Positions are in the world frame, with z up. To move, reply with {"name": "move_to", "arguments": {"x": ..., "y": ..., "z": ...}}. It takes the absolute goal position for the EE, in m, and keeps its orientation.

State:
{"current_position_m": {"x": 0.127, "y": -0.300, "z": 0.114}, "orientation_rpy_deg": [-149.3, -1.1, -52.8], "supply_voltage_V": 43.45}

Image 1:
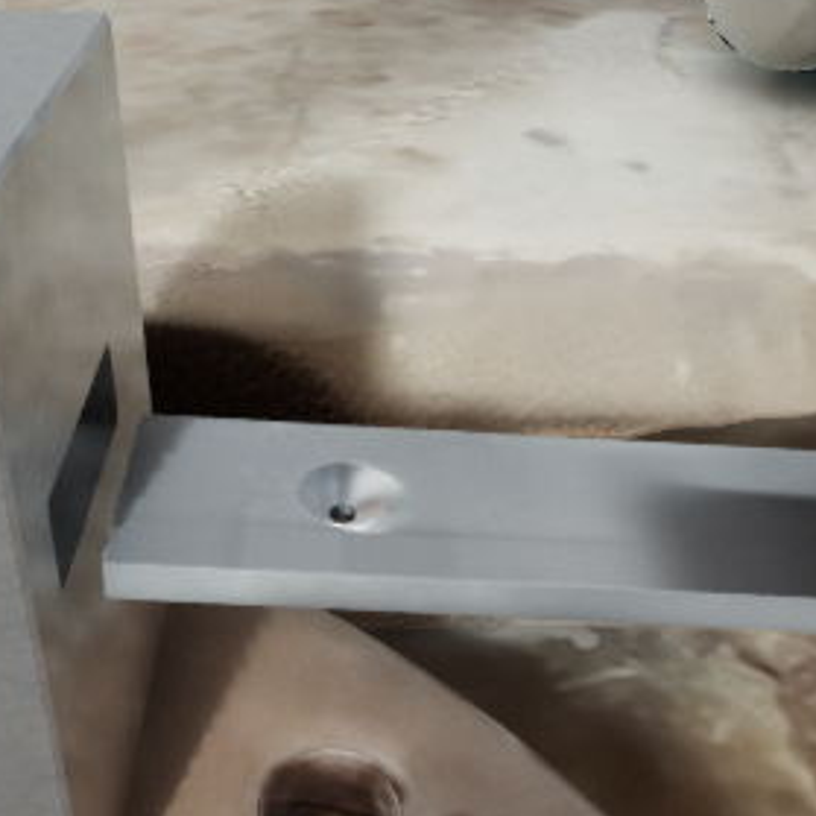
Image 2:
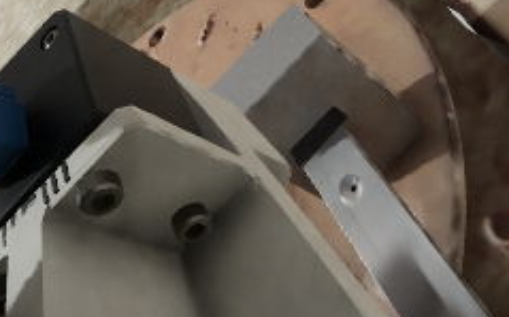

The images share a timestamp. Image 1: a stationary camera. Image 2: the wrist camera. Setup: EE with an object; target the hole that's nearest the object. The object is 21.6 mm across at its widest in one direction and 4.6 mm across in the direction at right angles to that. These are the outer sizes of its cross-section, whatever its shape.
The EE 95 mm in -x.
{"name": "move_to", "arguments": {"x": 0.032, "y": -0.300, "z": 0.114}}
